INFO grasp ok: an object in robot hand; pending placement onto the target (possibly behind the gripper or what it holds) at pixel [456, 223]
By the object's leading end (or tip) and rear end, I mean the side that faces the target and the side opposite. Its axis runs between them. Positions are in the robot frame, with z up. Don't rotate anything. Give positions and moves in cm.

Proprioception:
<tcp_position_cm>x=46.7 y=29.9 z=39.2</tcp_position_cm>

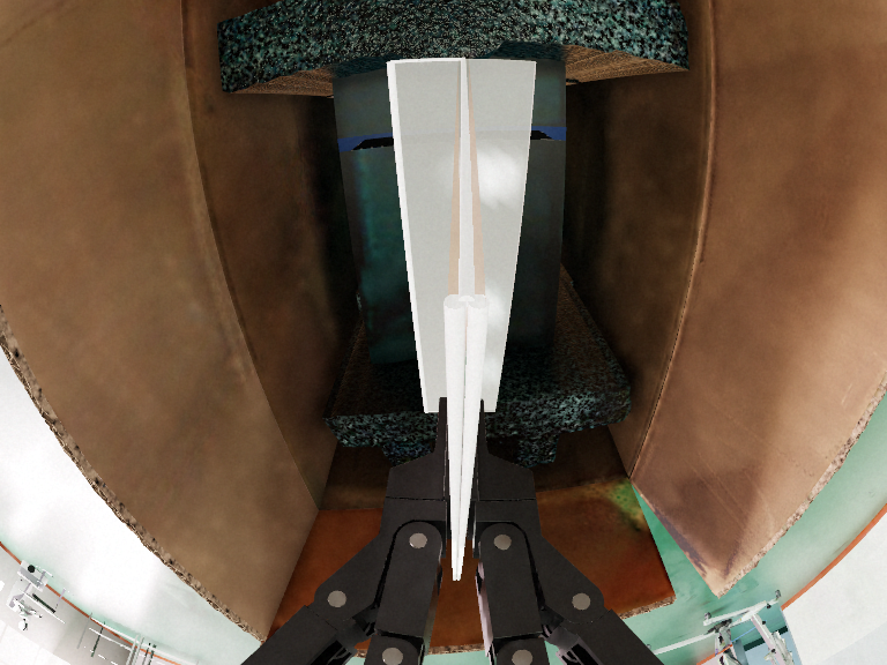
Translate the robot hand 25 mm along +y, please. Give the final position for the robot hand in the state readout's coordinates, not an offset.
x=46.7 y=32.4 z=39.2
